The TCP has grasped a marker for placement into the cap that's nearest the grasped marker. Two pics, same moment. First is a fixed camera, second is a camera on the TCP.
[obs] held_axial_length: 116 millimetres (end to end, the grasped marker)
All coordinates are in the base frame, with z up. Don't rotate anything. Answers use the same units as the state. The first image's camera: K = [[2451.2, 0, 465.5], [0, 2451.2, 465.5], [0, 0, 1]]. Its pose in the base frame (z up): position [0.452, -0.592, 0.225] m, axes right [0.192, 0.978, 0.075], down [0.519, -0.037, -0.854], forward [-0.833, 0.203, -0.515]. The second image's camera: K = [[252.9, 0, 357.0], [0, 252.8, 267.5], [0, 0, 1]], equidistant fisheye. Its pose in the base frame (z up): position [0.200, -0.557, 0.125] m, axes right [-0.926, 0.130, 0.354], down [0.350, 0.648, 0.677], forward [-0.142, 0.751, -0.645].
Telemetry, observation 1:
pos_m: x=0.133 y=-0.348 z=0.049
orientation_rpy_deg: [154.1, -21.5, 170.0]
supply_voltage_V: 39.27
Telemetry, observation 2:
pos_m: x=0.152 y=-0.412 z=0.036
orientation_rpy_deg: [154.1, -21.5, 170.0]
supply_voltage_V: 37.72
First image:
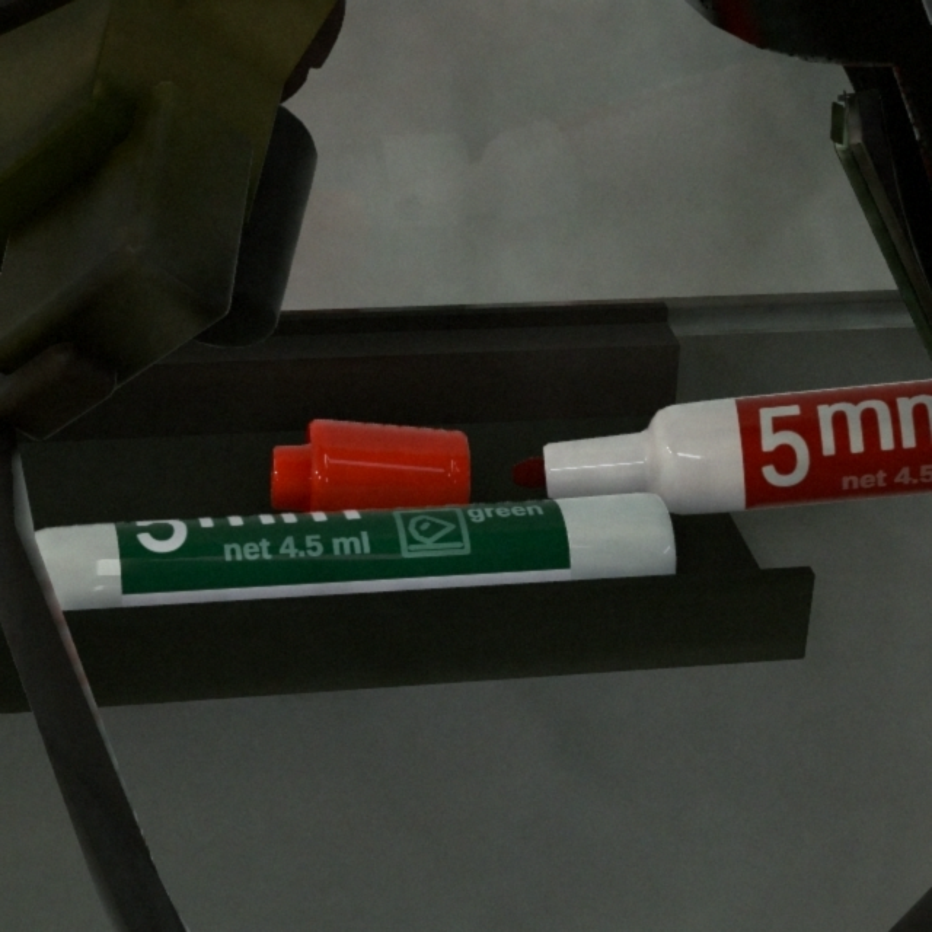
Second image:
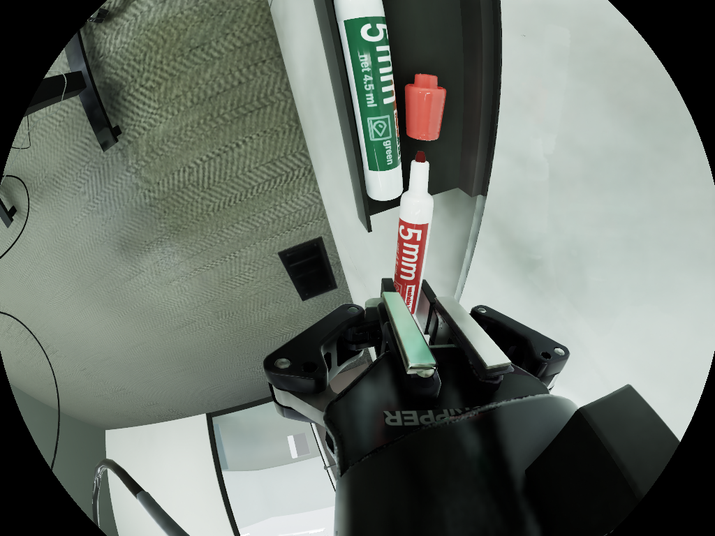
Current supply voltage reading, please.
37.72 V
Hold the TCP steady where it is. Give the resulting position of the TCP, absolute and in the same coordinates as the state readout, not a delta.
x=0.152 y=-0.412 z=0.036
